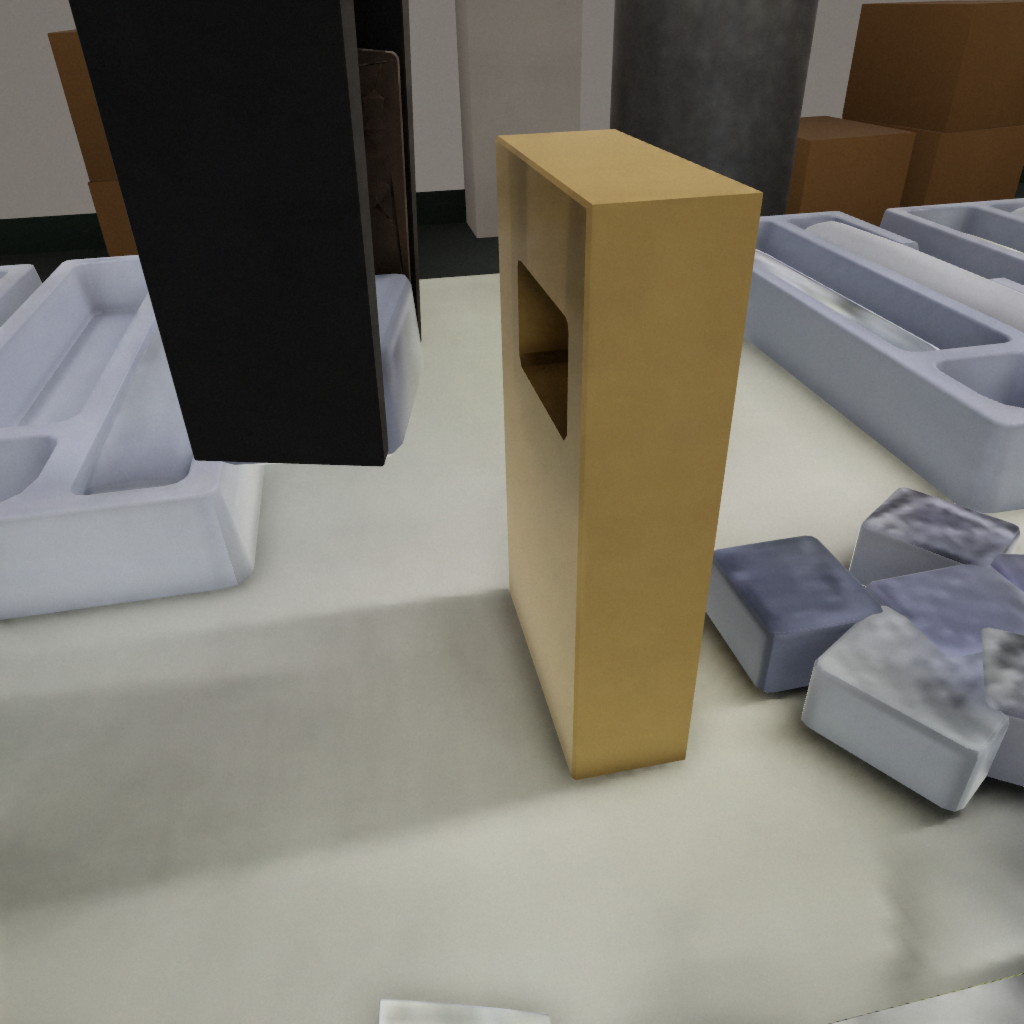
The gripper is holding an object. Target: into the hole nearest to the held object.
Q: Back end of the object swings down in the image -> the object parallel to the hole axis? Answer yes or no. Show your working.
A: Leading end at (407, 359)
10 mm back along its center line: (343, 363)
If it were straight, that would be at (341, 365)
The difference has a component of 2.0 px up in the image
At about 6.68 px/mm, that's 2.0 / 6.68 = 0.3 mm
Its back end leans asin(0.3 / 10) = 2° that way, so its leading end points down in the image
Final answer: Yes
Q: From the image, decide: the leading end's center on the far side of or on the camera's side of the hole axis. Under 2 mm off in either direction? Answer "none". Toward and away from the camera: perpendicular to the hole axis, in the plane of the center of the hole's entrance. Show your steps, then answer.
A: Leading end at (407, 359), hole at (540, 345)
Gap along the axis ≈ 22.0 mm
Pushed straight in, it lands at (546, 345)
Its miss has a component of 6.1 px towards the camera
Scale that way ≈ 1.37 px/mm
Offset = 6.1 / 1.37 = 4.5 mm
Final answer: Camera's side
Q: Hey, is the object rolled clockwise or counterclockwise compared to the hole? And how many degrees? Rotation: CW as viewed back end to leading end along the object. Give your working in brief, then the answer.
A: Across its leading end, its midline runs from (397, 305) to (415, 408)
Matched to the hole, that would run from (398, 304) to (415, 409)
So it's rolled about 2° clockwise
Final answer: Clockwise, 2°
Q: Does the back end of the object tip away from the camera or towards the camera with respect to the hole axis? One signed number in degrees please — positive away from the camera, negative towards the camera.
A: 14
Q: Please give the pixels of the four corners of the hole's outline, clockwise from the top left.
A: (517, 256), (568, 320), (566, 446), (519, 363)
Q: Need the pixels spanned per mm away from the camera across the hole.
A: 1.3
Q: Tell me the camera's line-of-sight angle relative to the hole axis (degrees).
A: 77°
